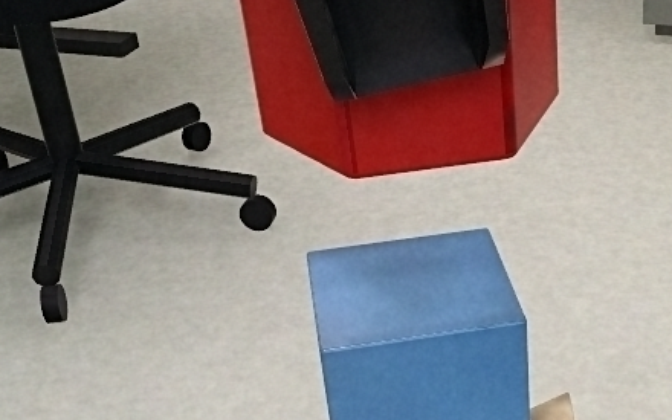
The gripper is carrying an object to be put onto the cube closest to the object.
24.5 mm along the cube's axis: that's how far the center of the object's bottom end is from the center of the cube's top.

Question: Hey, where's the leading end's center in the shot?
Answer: (414, 115)
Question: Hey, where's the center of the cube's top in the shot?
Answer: (410, 283)
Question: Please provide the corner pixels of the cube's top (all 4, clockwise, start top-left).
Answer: (304, 250), (489, 225), (529, 320), (318, 351)
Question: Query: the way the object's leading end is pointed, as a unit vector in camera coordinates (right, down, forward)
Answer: [0.05, 0.85, 0.53]
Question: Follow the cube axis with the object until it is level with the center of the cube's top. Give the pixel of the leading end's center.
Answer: (426, 257)
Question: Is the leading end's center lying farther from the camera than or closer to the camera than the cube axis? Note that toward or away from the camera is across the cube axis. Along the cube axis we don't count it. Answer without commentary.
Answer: Farther
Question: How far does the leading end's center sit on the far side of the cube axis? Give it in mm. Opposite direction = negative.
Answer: +7.8
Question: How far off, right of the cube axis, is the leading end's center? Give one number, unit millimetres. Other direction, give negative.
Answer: +2.9
